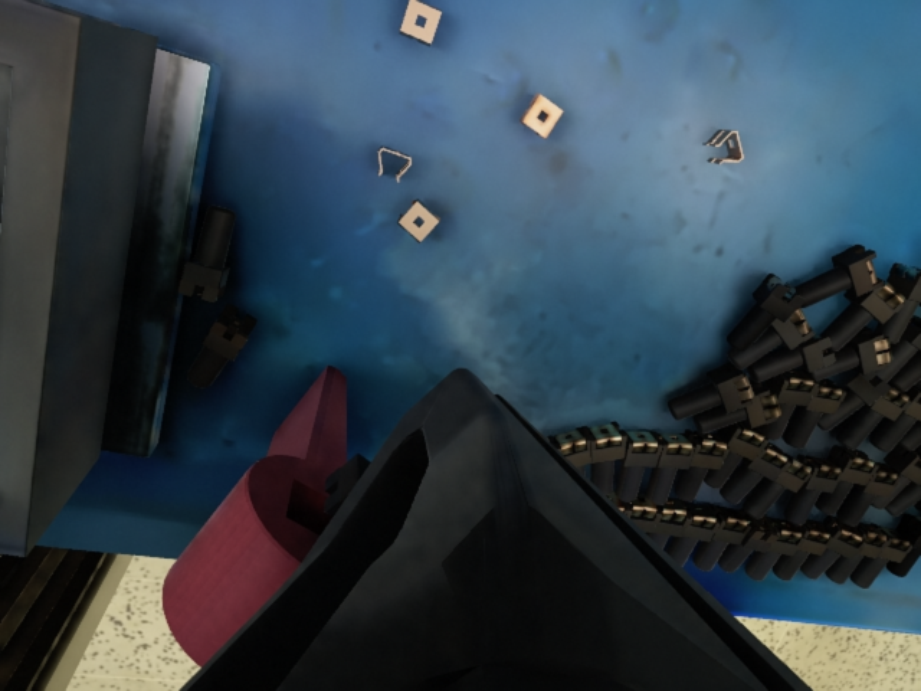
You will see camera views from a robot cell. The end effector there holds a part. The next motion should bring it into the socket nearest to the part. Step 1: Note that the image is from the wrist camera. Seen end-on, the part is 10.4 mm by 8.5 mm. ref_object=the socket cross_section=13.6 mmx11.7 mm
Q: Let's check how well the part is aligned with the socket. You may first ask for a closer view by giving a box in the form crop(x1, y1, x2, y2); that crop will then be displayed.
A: crop(240, 440, 460, 660)
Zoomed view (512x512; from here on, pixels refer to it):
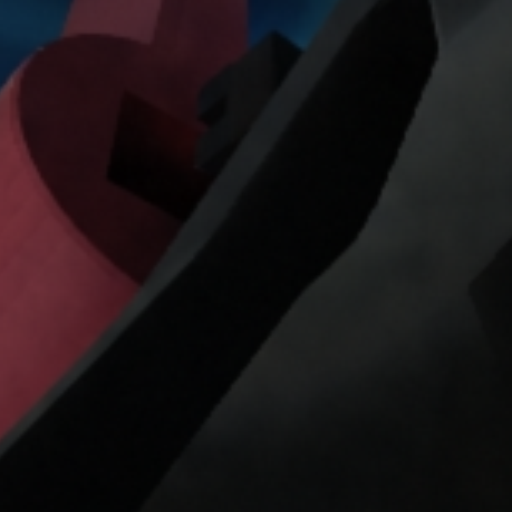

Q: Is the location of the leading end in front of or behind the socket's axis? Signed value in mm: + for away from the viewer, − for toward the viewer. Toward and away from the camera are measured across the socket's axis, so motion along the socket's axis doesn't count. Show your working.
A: Leading end at (249, 166), socket at (191, 174)
Gap along the axis ≈ 5.2 mm
Pushed straight in, it lands at (206, 216)
Its miss has a component of 21.2 px toward the viewer
Scale that way ≈ 7.21 px/mm
Offset = 21.2 / 7.21 = 2.9 mm
Answer: -2.9

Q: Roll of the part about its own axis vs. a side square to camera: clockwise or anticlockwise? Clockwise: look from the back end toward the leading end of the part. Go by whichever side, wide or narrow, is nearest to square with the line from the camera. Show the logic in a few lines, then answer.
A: Across its leading end, its midline runs from (195, 129) to (300, 200)
Square to the camera, that would run from (205, 109) to (293, 223)
So it's rolled about 33° anticlockwise
Answer: Anticlockwise

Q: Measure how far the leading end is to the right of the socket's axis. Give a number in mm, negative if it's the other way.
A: +2.8

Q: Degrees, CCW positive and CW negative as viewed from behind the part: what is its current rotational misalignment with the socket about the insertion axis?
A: 6°

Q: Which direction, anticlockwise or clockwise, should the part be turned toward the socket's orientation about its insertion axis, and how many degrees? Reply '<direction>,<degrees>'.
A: clockwise,6

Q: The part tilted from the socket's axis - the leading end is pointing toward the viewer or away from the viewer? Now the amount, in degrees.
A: Away, 1°

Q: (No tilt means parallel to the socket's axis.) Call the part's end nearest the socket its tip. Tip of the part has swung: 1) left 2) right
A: 1

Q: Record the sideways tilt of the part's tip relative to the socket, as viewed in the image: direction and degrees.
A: Left, 9°

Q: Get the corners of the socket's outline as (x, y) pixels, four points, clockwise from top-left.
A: (123, 88), (266, 171), (263, 266), (106, 178)

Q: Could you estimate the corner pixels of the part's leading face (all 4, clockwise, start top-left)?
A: (197, 90), (298, 160), (302, 243), (193, 172)

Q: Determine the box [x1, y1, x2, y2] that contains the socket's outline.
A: [106, 88, 266, 266]

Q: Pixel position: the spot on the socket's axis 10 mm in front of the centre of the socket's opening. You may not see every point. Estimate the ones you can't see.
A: (270, 80)

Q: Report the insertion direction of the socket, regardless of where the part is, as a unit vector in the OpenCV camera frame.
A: [-0.63, 0.75, 0.20]

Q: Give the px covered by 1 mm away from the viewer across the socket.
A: 7.0
